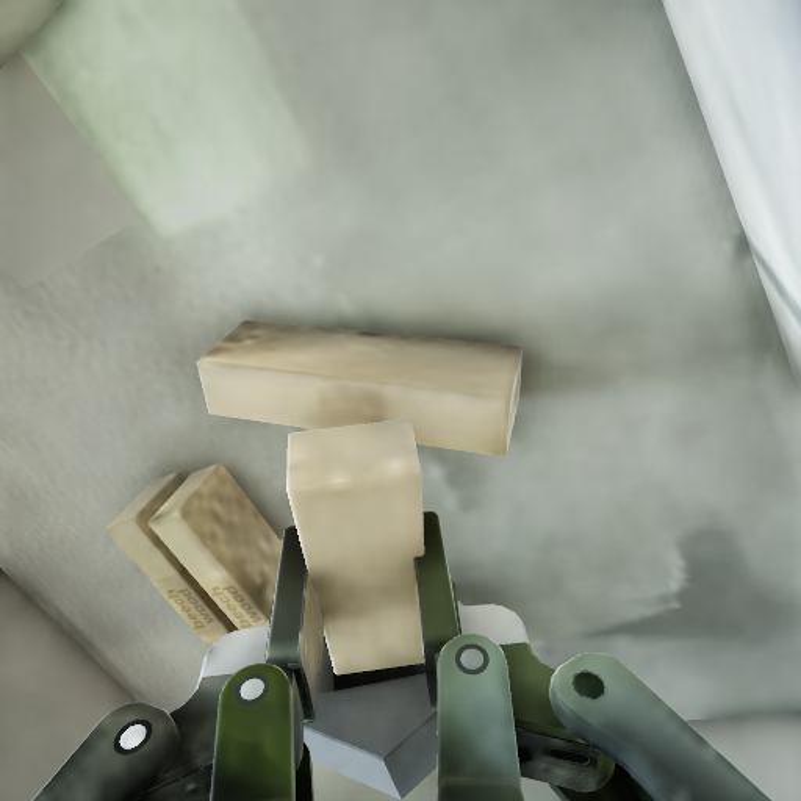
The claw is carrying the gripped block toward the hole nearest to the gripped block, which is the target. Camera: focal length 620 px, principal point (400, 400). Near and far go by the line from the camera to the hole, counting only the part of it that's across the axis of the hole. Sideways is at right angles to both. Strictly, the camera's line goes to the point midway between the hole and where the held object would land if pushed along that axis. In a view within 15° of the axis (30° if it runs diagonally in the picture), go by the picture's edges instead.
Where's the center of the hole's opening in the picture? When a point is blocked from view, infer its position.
(372, 645)
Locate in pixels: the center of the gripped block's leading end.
(379, 642)
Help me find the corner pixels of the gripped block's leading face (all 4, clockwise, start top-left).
(332, 622), (421, 610), (429, 663), (334, 676)
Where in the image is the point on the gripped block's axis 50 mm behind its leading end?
(357, 532)
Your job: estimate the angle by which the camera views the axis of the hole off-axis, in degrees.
29°
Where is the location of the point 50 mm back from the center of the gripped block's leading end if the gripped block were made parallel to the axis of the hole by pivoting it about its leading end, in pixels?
(340, 531)
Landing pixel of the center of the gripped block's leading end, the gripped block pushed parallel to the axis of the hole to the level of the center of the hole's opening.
(380, 646)
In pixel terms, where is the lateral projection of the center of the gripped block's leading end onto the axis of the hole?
(370, 642)
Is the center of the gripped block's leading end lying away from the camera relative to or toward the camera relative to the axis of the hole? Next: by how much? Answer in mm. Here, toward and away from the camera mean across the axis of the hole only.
toward, 1.2 mm
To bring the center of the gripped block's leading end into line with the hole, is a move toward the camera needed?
no
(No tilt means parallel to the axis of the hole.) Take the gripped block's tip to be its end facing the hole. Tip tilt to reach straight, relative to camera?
2° toward the camera.
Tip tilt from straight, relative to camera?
2° away from the camera.
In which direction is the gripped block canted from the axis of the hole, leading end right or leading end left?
left
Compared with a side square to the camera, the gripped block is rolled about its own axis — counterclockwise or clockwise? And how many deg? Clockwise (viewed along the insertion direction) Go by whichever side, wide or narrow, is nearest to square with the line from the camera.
clockwise, 6°
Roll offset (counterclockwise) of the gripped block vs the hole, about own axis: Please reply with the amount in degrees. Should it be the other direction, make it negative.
-1
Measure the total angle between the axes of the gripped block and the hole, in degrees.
4°
